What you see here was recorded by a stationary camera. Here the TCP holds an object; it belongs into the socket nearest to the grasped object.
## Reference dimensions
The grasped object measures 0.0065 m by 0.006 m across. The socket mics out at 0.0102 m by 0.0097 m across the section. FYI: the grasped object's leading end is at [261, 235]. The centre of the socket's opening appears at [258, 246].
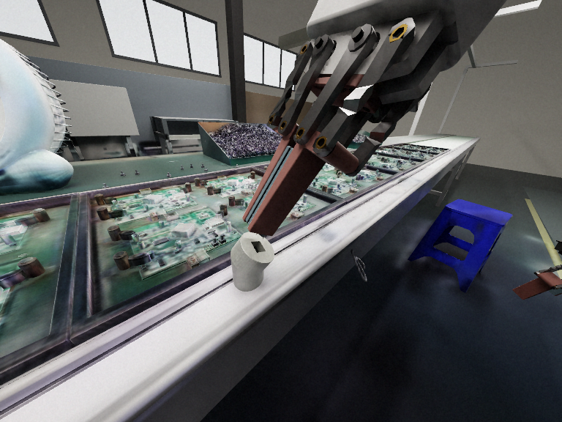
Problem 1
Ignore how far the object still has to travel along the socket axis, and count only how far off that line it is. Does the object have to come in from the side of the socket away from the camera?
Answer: Yes
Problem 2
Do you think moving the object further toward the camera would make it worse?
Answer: No
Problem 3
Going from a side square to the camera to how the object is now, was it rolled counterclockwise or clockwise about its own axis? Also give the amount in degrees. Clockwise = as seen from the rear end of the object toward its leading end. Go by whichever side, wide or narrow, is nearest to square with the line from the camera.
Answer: Can't tell exactly from this view: somewhere between 50° clockwise and 5° clockwise. I'd look again from closer, or from another side.
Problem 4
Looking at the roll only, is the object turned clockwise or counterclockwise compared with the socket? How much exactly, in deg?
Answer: Hard to tell from this view: probably between 0° and 46° counterclockwise. A closer look or another angle would help.
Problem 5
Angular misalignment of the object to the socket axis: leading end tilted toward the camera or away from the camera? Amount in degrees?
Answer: Unclear from this view: probably between 24° toward and 10° away. A closer look or another angle would help.
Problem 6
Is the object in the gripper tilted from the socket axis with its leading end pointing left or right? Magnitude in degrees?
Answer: Can't tell exactly from this view: somewhere between 15° left and 19° right. I'd look again from closer, or from another side.
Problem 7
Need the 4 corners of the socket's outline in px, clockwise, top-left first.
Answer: [250, 241], [259, 241], [265, 251], [256, 252]
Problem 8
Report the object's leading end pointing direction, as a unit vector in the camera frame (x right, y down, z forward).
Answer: [-0.47, 0.82, 0.34]
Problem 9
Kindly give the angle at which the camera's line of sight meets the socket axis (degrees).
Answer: 53°
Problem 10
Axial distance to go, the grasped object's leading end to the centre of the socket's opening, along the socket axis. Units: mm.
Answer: 6.2 mm
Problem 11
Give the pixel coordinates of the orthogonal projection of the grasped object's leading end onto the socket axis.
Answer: [262, 241]
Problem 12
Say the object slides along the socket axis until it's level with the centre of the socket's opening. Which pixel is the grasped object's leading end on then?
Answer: [256, 241]
